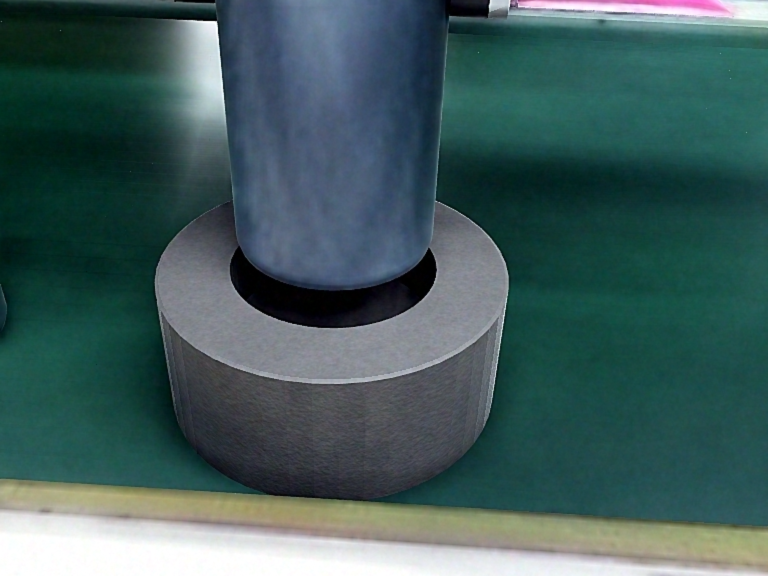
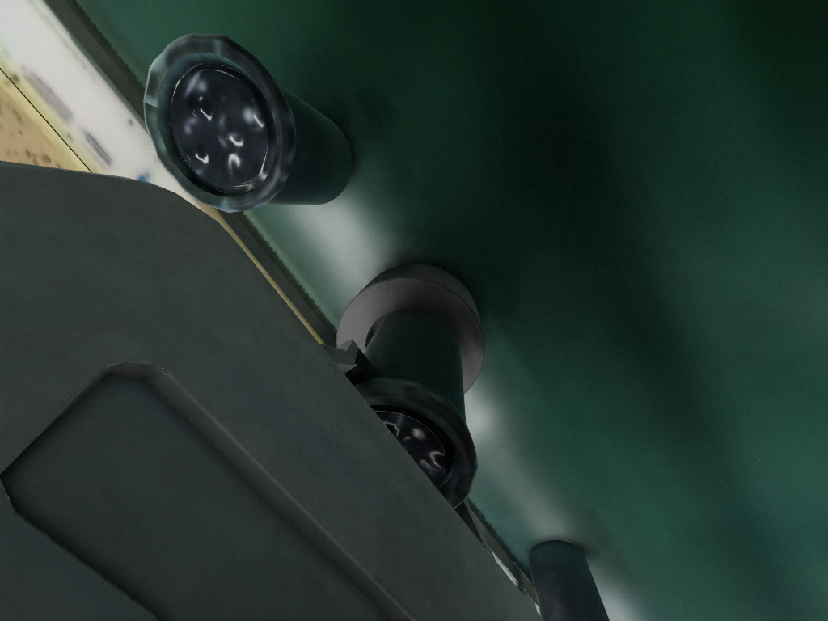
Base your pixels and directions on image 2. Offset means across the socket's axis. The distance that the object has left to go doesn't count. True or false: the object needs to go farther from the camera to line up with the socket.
True
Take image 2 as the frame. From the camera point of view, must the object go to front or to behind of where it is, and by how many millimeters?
To behind, 5.8 mm
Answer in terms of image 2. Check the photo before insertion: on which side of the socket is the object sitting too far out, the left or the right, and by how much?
The right, 4.9 mm
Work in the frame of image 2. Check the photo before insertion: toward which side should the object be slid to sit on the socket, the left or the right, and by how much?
The left, 4.9 mm
